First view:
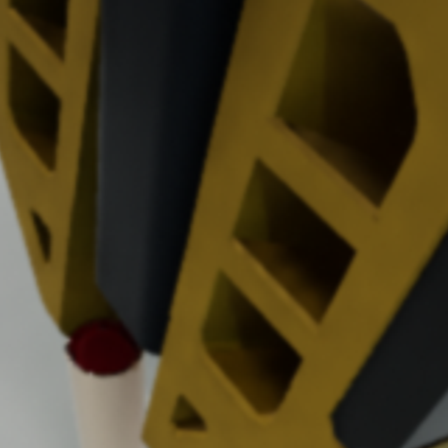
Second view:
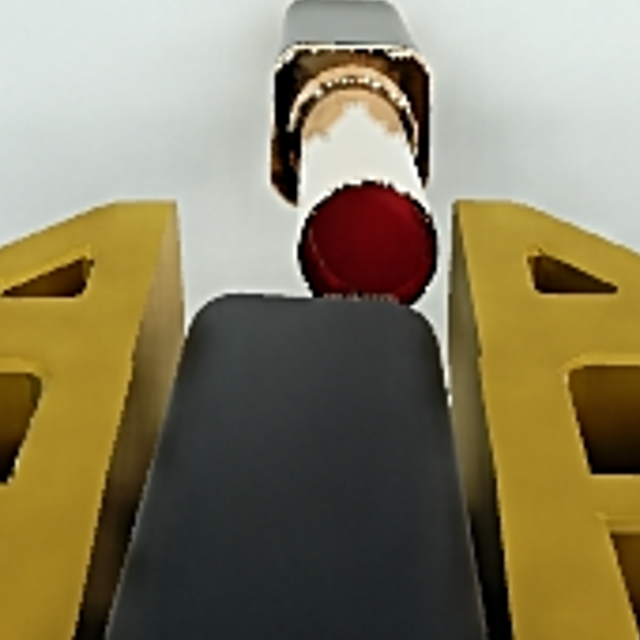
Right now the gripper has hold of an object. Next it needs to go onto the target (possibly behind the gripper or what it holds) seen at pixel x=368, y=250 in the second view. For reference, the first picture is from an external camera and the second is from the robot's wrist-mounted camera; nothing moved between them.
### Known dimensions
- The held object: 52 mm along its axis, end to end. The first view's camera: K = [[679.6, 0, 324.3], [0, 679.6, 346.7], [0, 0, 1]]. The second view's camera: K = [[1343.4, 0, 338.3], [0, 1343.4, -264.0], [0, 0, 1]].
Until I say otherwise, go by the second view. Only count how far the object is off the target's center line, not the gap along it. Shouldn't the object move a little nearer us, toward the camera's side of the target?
Yes
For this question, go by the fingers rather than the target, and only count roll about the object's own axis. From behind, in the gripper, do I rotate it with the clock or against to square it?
against
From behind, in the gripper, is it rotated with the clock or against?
with
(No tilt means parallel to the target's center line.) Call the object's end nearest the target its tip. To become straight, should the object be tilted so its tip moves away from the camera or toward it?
It should be tilted so its tip moves away from the camera.
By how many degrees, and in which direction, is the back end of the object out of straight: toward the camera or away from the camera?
4°, away from the camera
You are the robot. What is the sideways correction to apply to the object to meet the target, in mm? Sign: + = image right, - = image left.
+4.2 mm
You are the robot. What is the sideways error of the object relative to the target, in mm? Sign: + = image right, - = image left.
-4.2 mm
